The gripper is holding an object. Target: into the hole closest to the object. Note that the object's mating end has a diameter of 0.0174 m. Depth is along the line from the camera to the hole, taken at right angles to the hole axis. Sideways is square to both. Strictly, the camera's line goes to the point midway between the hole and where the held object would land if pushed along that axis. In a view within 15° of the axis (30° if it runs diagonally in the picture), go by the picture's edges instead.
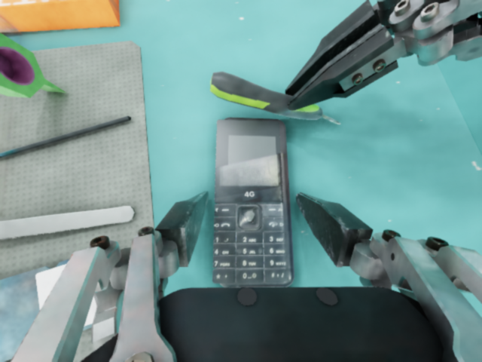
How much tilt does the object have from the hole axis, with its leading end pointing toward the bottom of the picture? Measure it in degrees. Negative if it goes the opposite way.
-12

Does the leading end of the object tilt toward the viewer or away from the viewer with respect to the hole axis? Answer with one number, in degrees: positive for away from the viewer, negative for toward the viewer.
-9
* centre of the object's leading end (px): (210, 81)
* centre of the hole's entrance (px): (15, 66)
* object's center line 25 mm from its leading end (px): (243, 92)
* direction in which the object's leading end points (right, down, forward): [-0.95, -0.17, -0.25]

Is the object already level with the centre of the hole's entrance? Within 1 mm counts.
no
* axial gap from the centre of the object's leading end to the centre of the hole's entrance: 134.6 mm
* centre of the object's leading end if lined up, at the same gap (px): (210, 82)
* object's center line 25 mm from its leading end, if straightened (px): (245, 84)
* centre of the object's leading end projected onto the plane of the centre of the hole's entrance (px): (16, 66)
